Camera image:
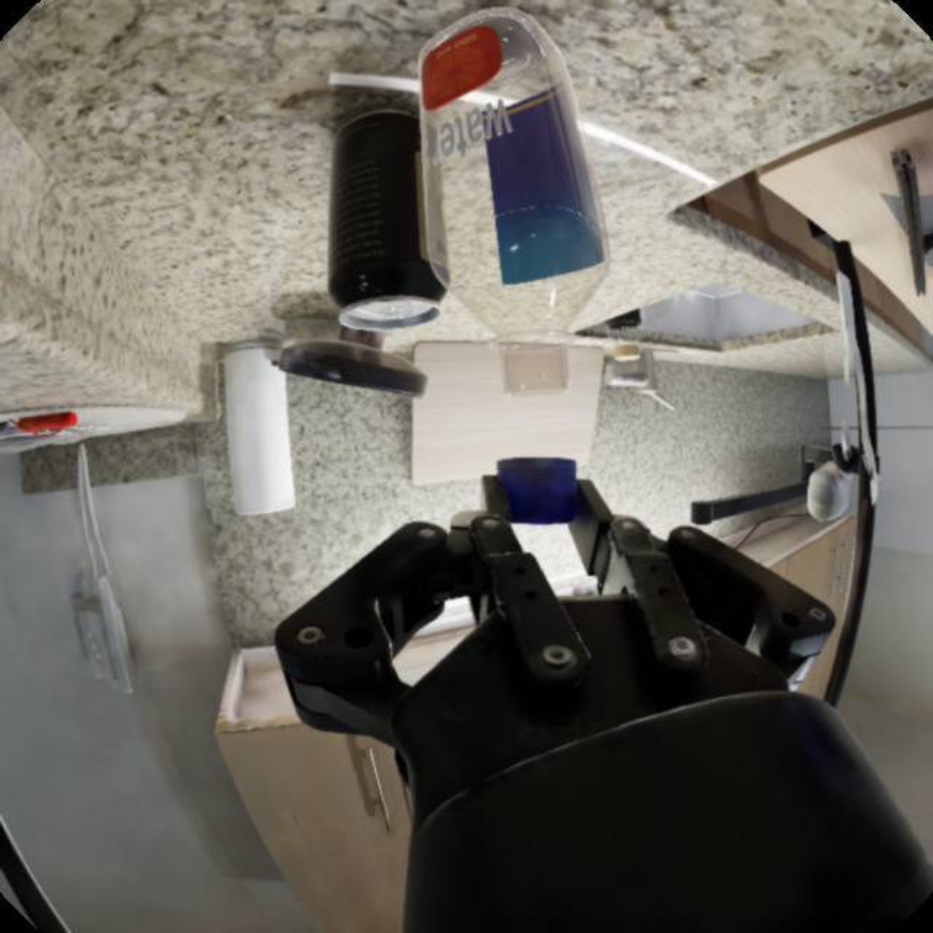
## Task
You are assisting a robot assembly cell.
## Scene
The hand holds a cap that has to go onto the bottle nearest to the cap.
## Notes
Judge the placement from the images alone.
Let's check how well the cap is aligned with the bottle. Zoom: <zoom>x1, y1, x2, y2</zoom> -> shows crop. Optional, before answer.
<zoom>430, 360, 630, 560</zoom>
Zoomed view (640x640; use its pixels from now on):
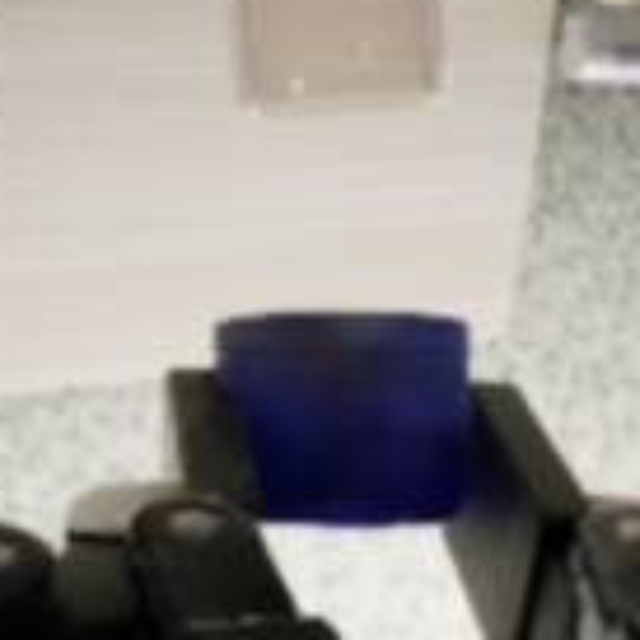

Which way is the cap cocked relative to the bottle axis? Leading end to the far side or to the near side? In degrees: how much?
10 degrees to the far side

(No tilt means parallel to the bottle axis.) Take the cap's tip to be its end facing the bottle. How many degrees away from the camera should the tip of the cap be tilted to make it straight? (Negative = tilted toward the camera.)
-10°

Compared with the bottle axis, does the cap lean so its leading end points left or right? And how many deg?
4 degrees right

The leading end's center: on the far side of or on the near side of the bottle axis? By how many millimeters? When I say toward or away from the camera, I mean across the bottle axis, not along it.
Unclear from this view: somewhere between 2 mm to the near side and 24 mm to the far side. I'd look again from closer, or from another side.

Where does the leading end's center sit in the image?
(341, 325)

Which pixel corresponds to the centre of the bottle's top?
(343, 107)

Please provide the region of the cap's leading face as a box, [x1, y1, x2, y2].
[212, 310, 469, 338]

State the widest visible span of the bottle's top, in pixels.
224

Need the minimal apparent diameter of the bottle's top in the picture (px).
20

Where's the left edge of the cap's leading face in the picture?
(213, 326)

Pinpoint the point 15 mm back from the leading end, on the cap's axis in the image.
(341, 452)

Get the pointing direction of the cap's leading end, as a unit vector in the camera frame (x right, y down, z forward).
[0.01, -1.00, 0.10]

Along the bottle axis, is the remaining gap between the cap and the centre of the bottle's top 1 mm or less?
No

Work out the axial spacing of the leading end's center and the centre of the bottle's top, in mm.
25

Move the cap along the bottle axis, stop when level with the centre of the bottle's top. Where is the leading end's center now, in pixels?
(326, 114)
